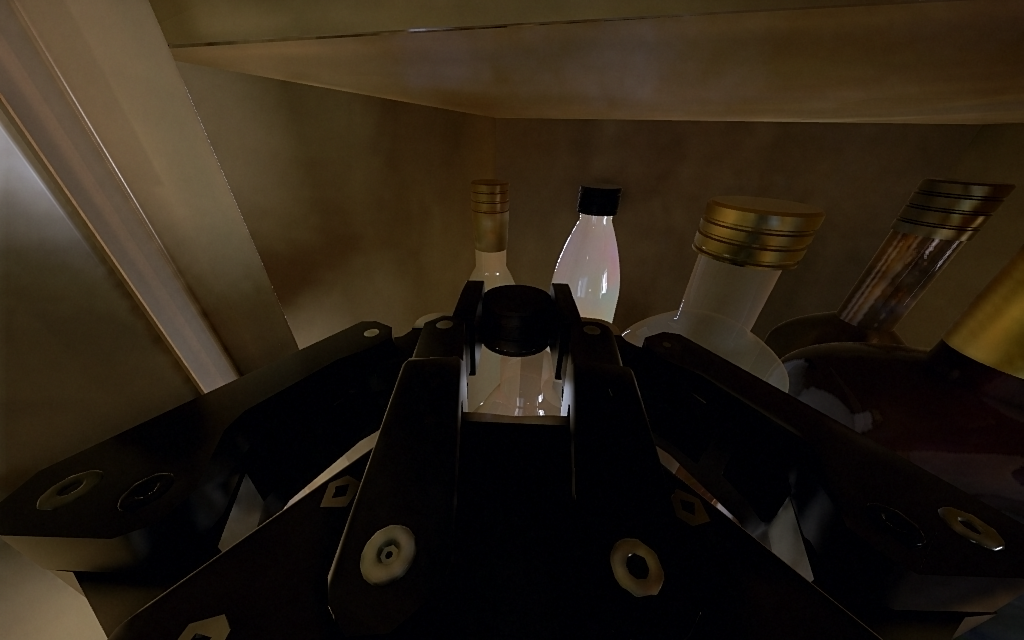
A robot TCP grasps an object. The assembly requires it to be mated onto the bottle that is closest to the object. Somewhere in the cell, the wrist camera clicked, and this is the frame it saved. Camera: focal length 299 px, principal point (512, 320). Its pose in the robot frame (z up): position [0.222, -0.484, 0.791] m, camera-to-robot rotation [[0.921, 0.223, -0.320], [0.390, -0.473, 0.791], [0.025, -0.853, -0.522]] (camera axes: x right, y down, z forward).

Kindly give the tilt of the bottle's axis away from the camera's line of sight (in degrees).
51°
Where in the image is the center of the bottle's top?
(527, 360)
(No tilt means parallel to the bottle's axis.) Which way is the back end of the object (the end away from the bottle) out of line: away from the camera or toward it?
Away from the camera
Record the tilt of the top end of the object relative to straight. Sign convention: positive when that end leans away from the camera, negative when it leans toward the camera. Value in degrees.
4°
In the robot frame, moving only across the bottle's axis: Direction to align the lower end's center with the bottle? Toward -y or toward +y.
+y
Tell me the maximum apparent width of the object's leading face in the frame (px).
70 px
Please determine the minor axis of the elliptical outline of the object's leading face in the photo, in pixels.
36 px
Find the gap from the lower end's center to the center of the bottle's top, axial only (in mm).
13.8 mm
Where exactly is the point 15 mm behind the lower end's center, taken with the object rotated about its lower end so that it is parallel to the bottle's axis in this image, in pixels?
(516, 307)
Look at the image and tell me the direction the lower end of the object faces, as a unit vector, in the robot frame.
[0.02, -0.06, -1.00]
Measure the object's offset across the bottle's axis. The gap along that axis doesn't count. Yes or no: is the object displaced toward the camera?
Yes
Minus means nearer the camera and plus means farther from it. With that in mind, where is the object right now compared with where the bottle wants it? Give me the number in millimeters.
-1.8 mm
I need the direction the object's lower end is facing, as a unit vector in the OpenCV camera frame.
[-0.03, 0.88, 0.47]
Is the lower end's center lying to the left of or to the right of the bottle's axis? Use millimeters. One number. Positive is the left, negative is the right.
5.8
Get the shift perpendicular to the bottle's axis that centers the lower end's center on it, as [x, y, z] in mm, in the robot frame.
[4.9, 3.6, 0.0]
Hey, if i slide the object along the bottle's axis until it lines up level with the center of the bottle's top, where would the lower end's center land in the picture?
(514, 362)
